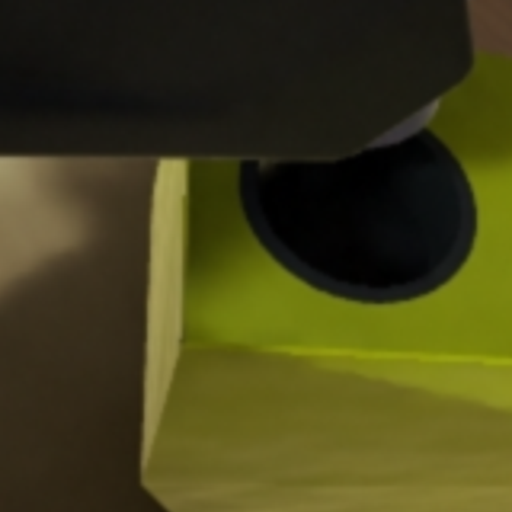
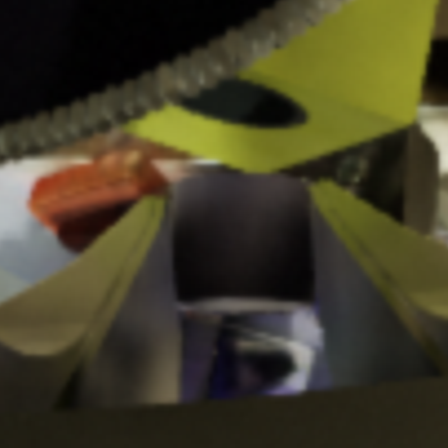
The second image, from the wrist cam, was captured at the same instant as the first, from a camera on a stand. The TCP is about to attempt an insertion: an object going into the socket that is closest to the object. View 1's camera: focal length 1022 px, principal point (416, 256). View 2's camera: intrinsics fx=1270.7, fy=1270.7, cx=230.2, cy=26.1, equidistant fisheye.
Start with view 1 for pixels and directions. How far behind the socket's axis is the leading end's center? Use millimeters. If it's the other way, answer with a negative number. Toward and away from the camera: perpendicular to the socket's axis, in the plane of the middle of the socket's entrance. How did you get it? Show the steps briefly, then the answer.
View 1: leading end at (328, 73), socket at (361, 194)
View 2: leading end at (244, 187), socket at (226, 100)
Let g be the gap along the axis, d the offset away from view 1's camera, and s the offset to the right in view 1
s ≈ -6.5 mm
In view 1 it looks 7.5 mm out along the axis: 0.61 g + 0.79 d + 0.05 s = 7.5
In view 2 it looks 10.0 mm out along the axis: 0.96 g + 0.18 d + 0.21 s = 10.0
Solving: g = 11.7 mm, d = 0.9 mm
Answer: 0.9

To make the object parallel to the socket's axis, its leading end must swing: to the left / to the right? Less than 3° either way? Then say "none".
Left

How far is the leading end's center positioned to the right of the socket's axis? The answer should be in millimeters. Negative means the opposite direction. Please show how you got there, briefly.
Leading end at (328, 73), socket at (361, 194)
Gap along the axis ≈ 11.7 mm
Pushed straight in, it lands at (296, 159)
Its miss has a component of 73.8 px to the left
Scale that way ≈ 11.34 px/mm
Offset = 73.8 / 11.34 = 6.5 mm
Answer: -6.5

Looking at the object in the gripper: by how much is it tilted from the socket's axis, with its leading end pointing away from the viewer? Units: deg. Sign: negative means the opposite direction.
-9
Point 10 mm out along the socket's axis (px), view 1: (395, 126)
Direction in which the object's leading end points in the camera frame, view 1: [-0.22, 0.67, 0.71]
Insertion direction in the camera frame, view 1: [-0.31, 0.50, 0.81]
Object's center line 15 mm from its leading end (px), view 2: (242, 307)
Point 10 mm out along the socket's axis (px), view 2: (208, 173)
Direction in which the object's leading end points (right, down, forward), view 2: [0.02, -0.94, 0.33]
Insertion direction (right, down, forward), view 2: [0.22, -0.92, 0.33]
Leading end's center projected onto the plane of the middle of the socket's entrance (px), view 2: (264, 99)
